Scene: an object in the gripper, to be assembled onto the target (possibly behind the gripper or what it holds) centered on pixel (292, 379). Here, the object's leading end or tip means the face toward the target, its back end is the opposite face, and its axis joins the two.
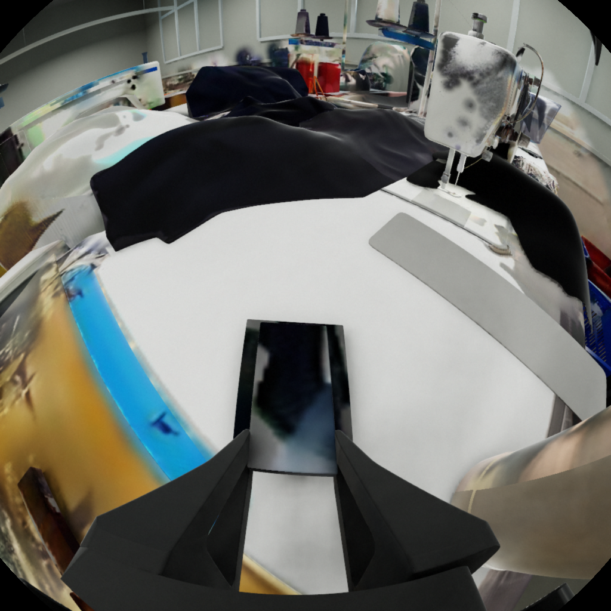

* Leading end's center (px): x=292, y=395
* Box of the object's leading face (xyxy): [249, 331, 335, 476]
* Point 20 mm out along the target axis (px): x=291, y=362
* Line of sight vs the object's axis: 25.2 deg
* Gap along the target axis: 16.7 mm
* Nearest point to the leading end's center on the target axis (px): x=292, y=365
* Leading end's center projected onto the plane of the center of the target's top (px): x=293, y=406
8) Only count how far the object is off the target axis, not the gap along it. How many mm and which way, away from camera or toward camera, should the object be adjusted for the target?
15.1 mm away from the camera.
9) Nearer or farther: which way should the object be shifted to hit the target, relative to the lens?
Farther
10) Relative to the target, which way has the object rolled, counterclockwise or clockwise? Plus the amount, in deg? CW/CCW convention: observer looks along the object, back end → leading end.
1.4 deg counterclockwise
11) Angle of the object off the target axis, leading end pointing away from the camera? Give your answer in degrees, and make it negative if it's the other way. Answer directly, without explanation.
-5.6
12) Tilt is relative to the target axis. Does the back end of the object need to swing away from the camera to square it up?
No
